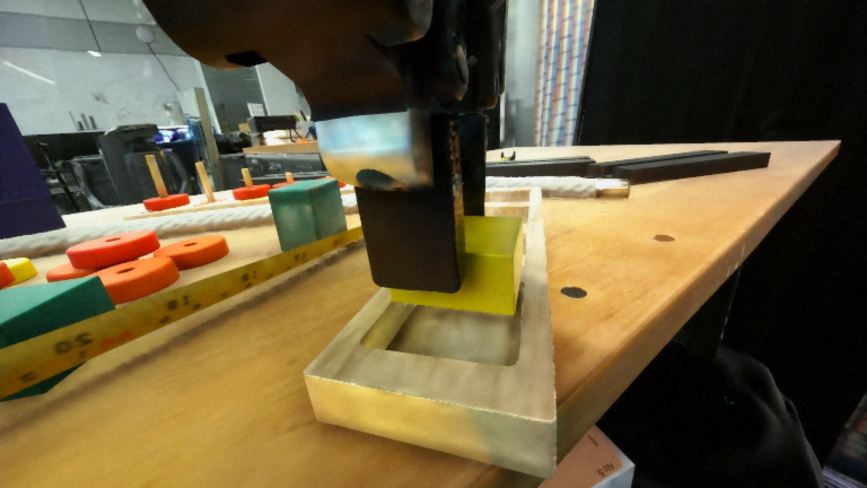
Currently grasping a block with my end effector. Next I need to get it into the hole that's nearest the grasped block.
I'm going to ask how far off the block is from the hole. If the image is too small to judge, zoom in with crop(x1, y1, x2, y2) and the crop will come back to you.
crop(220, 128, 580, 488)
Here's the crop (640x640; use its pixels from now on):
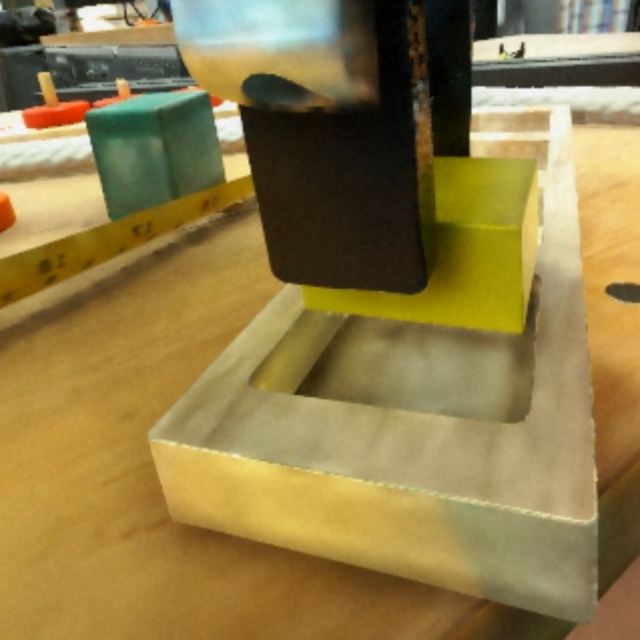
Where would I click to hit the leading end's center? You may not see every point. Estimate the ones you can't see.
(430, 274)
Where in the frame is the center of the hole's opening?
(411, 323)
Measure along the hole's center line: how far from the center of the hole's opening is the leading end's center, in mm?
6.1 mm
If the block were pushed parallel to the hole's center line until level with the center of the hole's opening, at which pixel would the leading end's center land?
(432, 306)
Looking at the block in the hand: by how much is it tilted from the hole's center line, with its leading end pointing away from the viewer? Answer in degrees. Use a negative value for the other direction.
2
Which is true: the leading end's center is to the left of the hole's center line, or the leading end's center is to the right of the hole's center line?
Right
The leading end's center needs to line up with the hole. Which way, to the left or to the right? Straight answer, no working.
Left
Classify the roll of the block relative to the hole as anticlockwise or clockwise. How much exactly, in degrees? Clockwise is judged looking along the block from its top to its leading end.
Clockwise, 1°
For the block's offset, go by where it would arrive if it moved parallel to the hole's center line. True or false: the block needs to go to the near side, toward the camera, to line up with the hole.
True
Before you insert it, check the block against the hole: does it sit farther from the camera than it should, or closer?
Farther
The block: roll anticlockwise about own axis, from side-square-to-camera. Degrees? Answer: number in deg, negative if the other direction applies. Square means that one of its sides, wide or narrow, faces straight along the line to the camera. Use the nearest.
-16
